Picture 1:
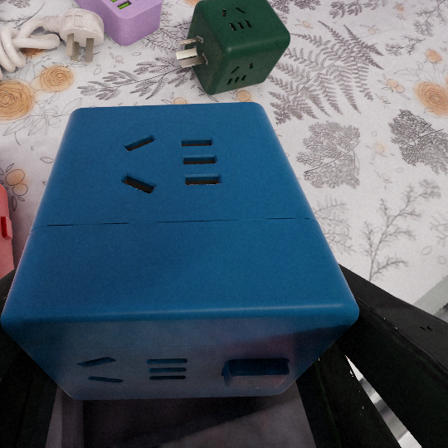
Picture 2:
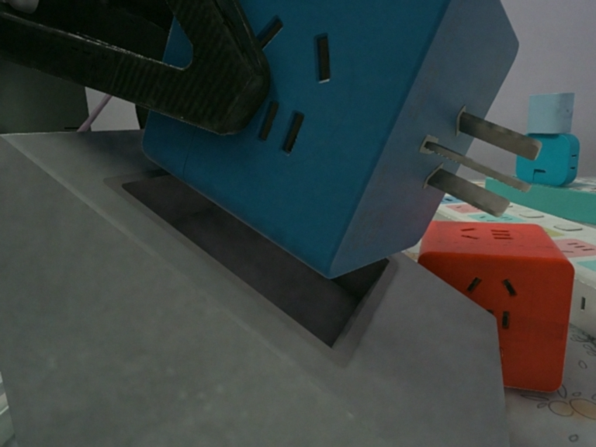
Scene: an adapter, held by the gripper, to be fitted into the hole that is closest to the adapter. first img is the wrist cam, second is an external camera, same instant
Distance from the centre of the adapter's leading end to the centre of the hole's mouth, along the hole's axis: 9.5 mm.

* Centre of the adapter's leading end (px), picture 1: [171, 293]
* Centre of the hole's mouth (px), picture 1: [162, 312]
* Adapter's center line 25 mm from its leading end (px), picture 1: [171, 256]
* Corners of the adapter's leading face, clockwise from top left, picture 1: [101, 225], [235, 221], [277, 396], [76, 401]
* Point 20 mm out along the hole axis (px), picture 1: [160, 278]
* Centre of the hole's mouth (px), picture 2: [279, 229]
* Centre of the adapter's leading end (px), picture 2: [290, 206]
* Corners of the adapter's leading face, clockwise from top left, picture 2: [139, 158], [272, 164], [417, 246], [324, 283]
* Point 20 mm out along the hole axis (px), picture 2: [313, 171]
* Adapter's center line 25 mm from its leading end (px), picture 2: [325, 118]
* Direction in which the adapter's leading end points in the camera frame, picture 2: [-0.36, 0.88, 0.32]
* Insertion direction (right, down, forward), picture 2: [-0.48, 0.79, 0.39]
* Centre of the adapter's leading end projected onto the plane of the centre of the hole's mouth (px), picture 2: [274, 233]
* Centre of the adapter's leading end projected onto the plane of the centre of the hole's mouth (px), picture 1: [171, 309]
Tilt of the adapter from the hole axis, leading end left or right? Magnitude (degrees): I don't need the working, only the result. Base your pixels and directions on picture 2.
8 deg right
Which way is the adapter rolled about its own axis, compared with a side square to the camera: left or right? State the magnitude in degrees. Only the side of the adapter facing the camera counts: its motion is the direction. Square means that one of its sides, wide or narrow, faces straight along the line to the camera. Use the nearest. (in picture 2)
30 deg left
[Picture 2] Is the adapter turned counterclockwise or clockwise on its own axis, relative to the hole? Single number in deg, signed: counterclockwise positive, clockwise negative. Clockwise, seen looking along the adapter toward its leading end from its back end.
-13
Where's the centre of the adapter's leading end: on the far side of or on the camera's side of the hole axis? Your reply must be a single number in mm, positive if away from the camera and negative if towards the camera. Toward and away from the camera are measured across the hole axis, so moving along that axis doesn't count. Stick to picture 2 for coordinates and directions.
-4
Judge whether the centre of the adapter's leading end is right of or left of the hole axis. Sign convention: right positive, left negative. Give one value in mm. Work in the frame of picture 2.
-1
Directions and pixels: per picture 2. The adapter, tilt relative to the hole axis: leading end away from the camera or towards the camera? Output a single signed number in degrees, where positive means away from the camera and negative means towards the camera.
-4
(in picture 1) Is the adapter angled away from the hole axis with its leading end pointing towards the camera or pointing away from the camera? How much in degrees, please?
9 deg away
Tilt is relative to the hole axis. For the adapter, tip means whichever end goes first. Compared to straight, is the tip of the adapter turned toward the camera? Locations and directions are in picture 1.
No
